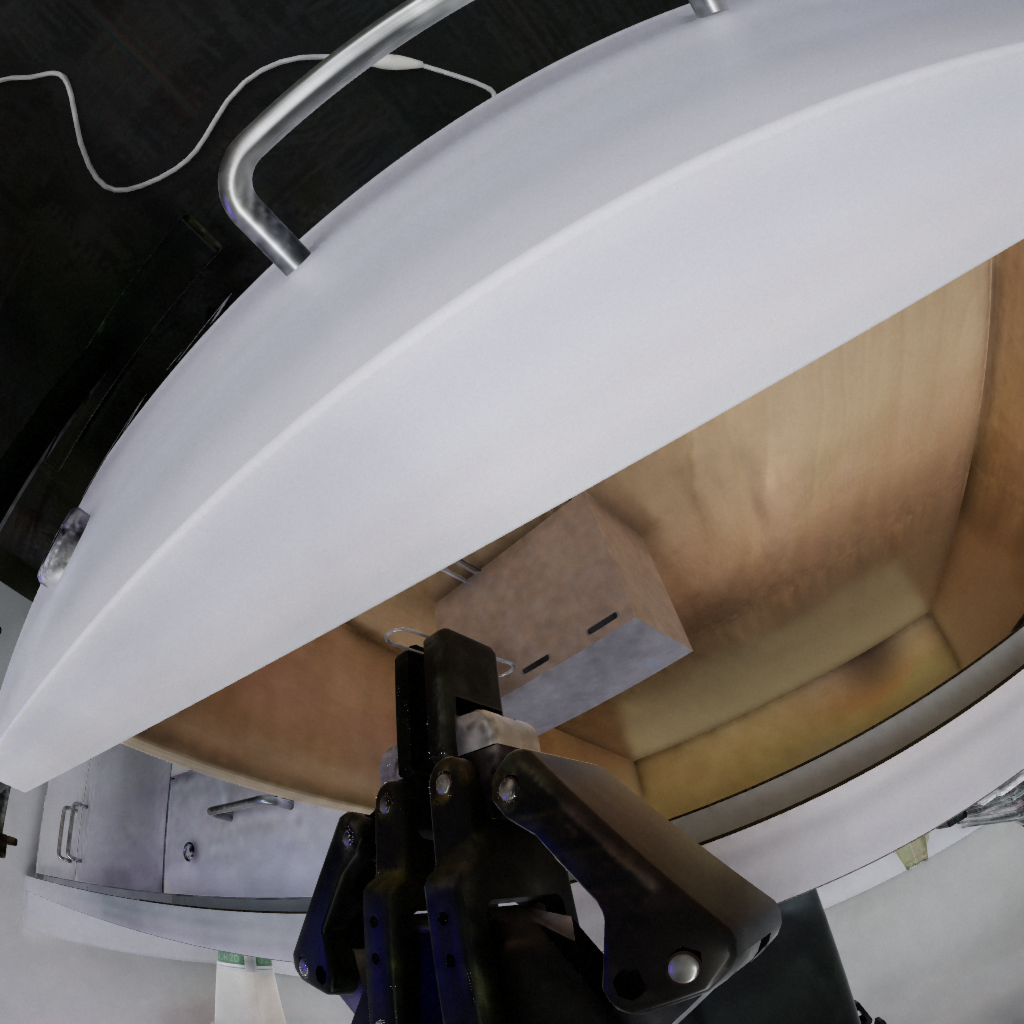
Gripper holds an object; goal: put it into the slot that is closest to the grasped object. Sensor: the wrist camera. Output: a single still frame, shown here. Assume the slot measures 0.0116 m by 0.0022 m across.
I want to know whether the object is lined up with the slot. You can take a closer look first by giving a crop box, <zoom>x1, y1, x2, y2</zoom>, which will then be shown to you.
<zoom>480, 630, 580, 730</zoom>
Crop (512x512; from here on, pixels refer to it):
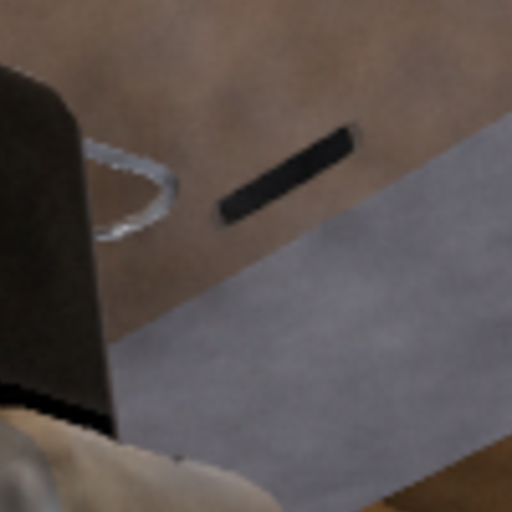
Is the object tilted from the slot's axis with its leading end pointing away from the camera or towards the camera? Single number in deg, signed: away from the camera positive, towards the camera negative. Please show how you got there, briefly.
If it were straight, the object would be seen about 45° from end-on
It's seen about 43° from end-on
Its tail end leans 45 - 43 = 2° towards the camera, so its leading end points away from the camera
So: 2
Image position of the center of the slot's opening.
[285, 177]
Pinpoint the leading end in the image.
[153, 218]
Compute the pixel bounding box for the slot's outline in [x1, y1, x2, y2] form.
[220, 127, 352, 224]
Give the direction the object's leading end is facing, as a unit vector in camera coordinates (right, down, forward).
[0.66, 0.41, 0.64]
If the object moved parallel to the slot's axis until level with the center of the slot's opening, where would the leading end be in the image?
[255, 253]
